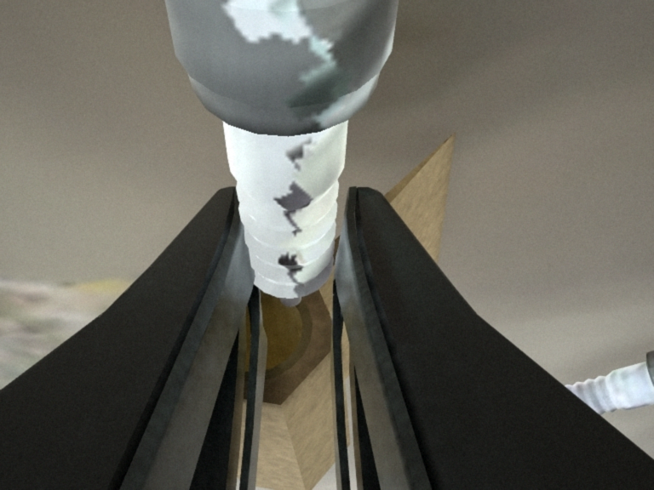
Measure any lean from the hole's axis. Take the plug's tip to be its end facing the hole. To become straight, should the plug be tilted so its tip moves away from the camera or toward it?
It should be tilted so its tip moves toward the camera.
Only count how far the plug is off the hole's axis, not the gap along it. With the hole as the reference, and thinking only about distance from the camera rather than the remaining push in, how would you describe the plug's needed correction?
Further from the camera
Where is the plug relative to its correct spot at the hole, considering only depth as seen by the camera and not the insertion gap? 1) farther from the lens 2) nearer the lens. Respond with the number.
2
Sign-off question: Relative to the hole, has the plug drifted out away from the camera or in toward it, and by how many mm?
In toward the camera, 2.8 mm
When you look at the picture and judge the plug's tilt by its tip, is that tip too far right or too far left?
The tip is too far left.
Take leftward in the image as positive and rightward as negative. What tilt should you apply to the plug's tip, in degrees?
-5°
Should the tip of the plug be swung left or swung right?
It should be swung right.
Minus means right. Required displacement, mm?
5.9 mm
